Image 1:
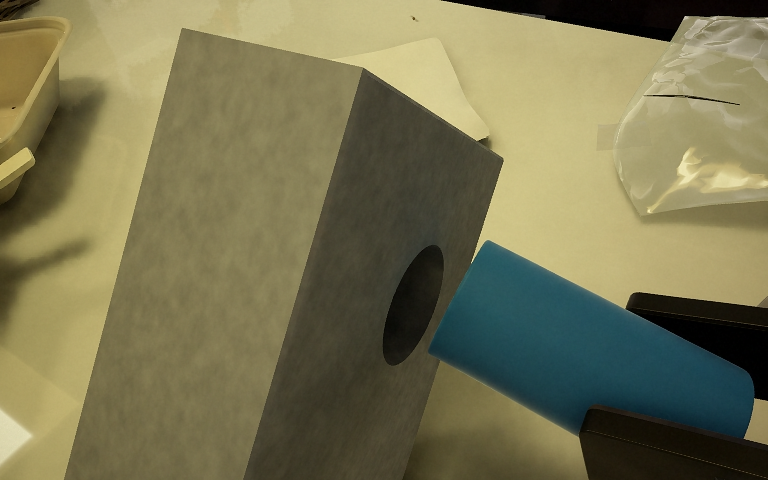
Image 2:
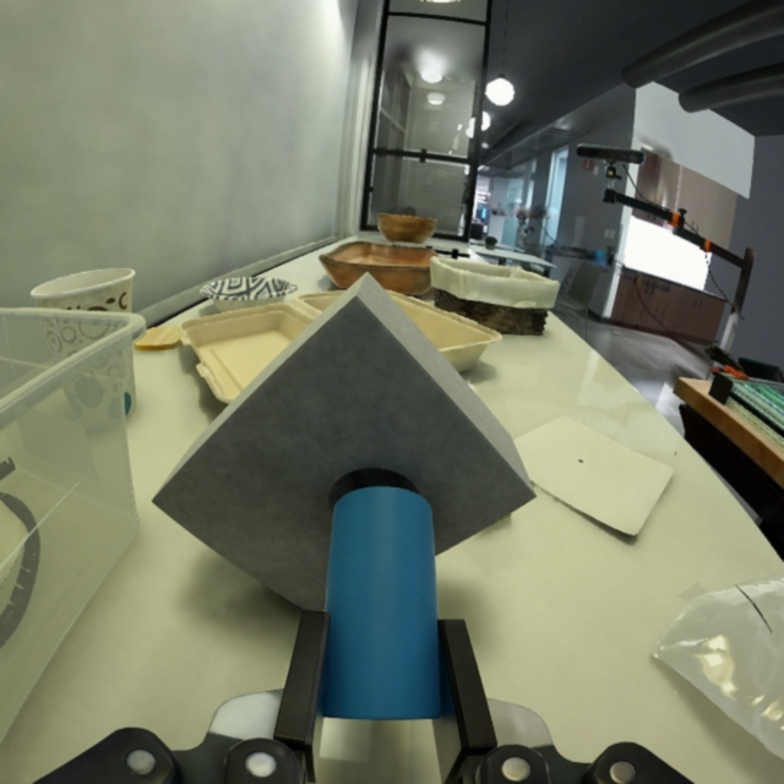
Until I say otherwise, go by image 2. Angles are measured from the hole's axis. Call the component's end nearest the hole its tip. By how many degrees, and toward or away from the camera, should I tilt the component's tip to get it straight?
16 degrees, away from the camera.
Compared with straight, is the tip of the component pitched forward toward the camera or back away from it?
The tip is pitched forward toward the camera.
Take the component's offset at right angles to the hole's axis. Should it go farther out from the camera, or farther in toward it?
Farther out from the camera, 6 mm.
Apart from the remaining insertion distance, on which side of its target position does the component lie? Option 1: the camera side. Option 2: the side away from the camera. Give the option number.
1
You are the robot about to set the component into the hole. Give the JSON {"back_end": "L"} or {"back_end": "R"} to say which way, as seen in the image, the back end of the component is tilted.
{"back_end": "R"}
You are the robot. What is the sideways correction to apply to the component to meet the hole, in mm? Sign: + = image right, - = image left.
-3 mm
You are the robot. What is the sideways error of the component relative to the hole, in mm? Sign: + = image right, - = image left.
+3 mm
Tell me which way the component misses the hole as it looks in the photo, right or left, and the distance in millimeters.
Right, 3 millimeters
